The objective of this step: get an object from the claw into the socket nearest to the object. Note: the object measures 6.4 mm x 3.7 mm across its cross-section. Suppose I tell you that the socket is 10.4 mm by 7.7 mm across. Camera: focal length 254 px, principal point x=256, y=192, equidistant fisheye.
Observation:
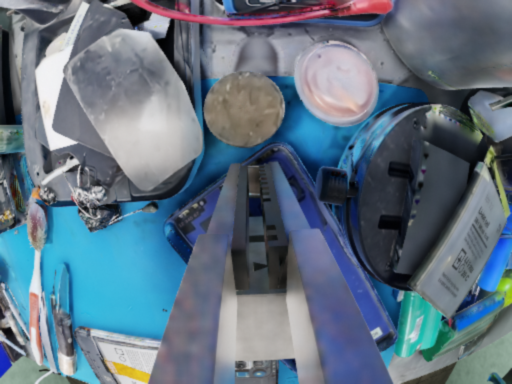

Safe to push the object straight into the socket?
Not yet. Roll the object 7° counterclockwise, as seen from its tail end. Then guide it straight in.
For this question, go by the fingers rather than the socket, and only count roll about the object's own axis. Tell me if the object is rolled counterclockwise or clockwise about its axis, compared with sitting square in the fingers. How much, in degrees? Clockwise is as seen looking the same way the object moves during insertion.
Unclear from this view: somewhere between 26° clockwise and 3° counterclockwise. I'd look again from closer, or from another side.
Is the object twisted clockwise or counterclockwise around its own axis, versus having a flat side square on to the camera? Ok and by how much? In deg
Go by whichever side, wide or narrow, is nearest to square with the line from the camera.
Can't tell exactly from this view: somewhere between 30° clockwise and 1° clockwise. I'd look again from closer, or from another side.
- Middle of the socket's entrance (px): x=257, y=238
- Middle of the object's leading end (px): x=255, y=197
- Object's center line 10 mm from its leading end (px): x=254, y=172
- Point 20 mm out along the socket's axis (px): x=256, y=191
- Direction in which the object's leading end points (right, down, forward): [0.04, 0.98, 0.18]
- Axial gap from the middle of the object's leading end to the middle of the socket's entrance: 17 mm
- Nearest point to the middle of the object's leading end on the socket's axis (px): x=256, y=197
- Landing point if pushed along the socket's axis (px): x=257, y=238
